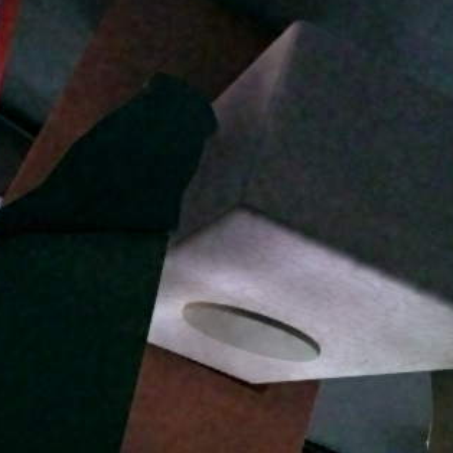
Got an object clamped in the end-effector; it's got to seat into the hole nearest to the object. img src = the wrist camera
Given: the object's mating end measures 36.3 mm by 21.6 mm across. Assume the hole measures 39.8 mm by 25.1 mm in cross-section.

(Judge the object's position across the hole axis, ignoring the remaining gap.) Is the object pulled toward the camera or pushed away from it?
pulled
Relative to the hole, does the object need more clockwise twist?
Yes.
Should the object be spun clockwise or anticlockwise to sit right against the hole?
clockwise
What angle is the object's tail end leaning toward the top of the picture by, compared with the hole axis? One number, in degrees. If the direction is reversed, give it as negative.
1
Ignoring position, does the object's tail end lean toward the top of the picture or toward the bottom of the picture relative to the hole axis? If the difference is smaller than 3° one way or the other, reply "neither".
neither
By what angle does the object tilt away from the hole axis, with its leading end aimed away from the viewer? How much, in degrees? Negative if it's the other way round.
-2
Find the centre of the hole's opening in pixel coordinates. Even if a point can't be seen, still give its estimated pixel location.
(193, 285)
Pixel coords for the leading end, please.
(183, 290)
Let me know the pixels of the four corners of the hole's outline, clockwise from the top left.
(126, 178), (304, 269), (264, 395), (66, 303)
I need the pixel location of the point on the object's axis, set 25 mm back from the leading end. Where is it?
(238, 267)
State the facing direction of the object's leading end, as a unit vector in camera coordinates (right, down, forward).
[-0.37, 0.36, 0.86]
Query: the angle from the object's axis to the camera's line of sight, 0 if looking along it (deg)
21°
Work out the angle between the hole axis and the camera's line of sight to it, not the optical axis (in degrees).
20°
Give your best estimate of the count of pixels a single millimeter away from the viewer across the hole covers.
5.1
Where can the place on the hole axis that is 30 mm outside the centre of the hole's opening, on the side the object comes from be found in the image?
(260, 259)
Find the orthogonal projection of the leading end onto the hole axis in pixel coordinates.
(196, 284)
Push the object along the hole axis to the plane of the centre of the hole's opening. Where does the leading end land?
(181, 291)
